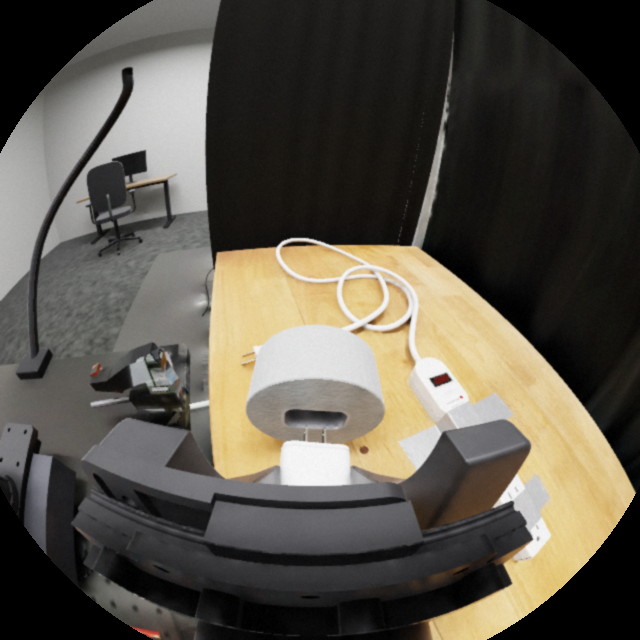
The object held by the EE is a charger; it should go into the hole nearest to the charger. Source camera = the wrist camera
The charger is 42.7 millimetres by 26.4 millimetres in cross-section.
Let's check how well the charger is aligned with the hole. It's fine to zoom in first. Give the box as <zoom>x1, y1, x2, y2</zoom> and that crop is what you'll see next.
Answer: <zoom>240, 390, 390, 540</zoom>
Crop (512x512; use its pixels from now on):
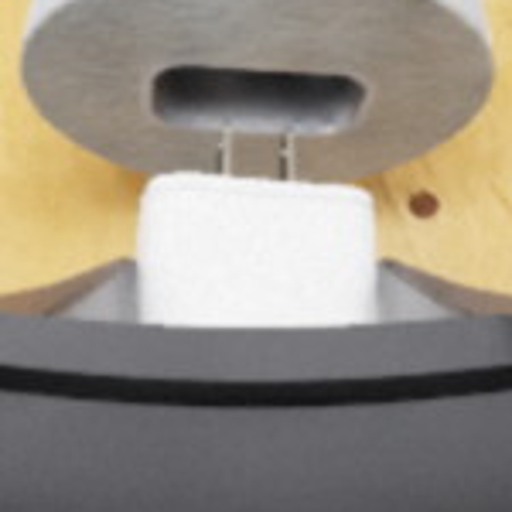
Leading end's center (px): (255, 130)
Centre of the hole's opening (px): (256, 103)
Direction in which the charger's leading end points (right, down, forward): [-0.01, -0.64, 0.76]
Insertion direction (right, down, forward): [0.00, -0.62, 0.78]
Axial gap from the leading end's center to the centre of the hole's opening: 0.0104 m
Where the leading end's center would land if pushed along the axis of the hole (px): (256, 85)
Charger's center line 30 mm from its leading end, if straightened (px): (254, 270)
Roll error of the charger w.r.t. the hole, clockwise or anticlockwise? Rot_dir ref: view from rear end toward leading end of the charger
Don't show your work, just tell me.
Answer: Clockwise
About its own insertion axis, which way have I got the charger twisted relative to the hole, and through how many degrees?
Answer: Clockwise, through 8 degrees.
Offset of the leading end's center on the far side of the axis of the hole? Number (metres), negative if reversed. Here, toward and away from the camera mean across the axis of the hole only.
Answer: -0.0078
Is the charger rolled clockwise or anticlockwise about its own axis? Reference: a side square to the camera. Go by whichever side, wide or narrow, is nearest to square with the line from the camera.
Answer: Clockwise
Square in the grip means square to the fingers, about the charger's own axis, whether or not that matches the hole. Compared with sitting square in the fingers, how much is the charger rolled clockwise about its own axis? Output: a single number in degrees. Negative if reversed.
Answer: 13
